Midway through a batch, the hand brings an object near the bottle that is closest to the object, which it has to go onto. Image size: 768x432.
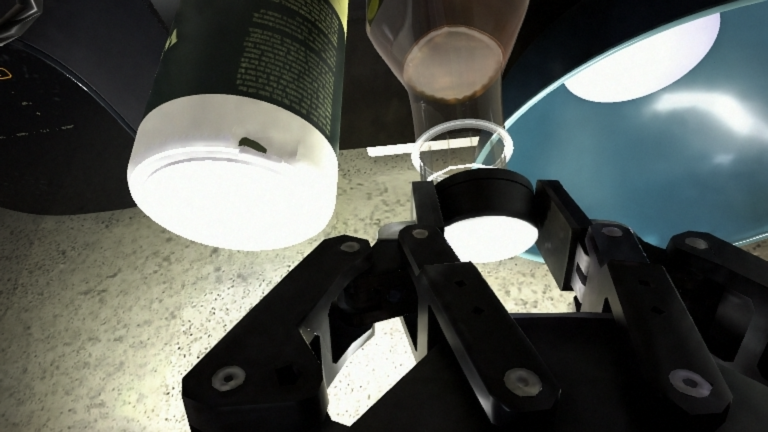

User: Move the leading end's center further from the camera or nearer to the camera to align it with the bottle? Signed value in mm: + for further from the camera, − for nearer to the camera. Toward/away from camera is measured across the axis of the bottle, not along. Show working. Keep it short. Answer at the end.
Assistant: Leading end at [478, 197], bottle at [464, 189]
Gap along the axis ≈ 5.3 mm
Pushed straight on, it lands at [477, 185]
Its miss has a component of 2.8 px nearer to the camera
Scale that way ≈ 1.45 px/mm
Offset = 2.8 / 1.45 = 1.9 mm
Final answer: 1.9
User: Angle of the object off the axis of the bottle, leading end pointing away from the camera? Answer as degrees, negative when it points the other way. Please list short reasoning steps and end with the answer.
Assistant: If it were straight, the object would be seen about 59° from end-on
It's seen about 58° from end-on
Its rear end leans 59 - 58 = 1° nearer to the camera, so its leading end points further from the camera
Final answer: 1
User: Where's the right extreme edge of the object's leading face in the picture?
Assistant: [533, 190]
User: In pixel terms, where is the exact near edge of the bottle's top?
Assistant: [461, 164]
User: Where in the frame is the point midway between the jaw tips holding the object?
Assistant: [480, 205]
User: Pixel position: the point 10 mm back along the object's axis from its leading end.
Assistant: [481, 221]
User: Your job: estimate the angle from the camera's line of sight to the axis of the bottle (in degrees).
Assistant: 58°
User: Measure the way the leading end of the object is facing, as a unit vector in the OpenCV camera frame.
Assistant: [-0.01, -0.86, 0.51]
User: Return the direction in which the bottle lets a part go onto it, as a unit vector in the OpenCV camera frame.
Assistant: [0.00, -0.87, 0.50]
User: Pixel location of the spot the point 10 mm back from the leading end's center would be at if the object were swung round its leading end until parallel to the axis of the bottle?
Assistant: [481, 221]
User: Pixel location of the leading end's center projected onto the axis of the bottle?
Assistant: [466, 201]
